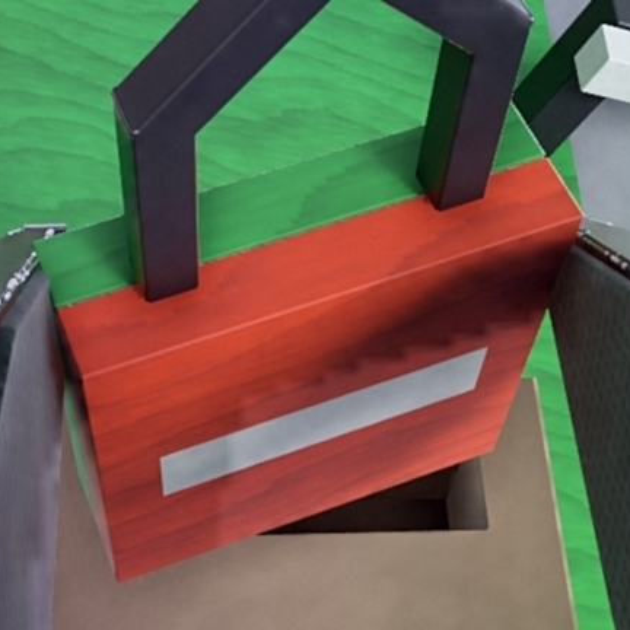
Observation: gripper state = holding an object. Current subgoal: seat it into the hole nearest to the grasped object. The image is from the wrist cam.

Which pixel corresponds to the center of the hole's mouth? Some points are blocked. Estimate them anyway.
(305, 477)
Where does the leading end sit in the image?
(287, 461)
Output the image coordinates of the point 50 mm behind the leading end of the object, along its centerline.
(320, 117)
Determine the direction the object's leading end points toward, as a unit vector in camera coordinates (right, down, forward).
[-0.01, 0.53, 0.85]
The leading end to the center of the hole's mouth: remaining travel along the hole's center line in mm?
20.8 mm
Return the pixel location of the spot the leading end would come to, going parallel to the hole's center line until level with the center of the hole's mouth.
(278, 542)
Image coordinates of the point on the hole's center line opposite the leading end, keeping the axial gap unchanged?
(317, 389)
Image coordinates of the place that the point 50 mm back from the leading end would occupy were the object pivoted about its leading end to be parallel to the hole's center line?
(322, 125)
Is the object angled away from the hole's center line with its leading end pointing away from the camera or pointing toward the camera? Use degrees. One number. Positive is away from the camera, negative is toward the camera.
-1
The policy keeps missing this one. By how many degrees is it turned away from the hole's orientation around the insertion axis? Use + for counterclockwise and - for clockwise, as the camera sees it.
19°
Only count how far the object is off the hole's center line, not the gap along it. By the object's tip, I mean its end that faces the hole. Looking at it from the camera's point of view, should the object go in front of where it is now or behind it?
behind
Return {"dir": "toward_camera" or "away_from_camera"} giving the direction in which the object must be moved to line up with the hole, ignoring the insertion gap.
{"dir": "away_from_camera"}
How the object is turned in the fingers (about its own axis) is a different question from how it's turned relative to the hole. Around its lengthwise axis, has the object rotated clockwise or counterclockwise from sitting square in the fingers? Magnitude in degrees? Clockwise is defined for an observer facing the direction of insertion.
counterclockwise, 19°
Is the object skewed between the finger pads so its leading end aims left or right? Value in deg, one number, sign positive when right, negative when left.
0
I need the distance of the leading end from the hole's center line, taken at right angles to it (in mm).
8.3 mm
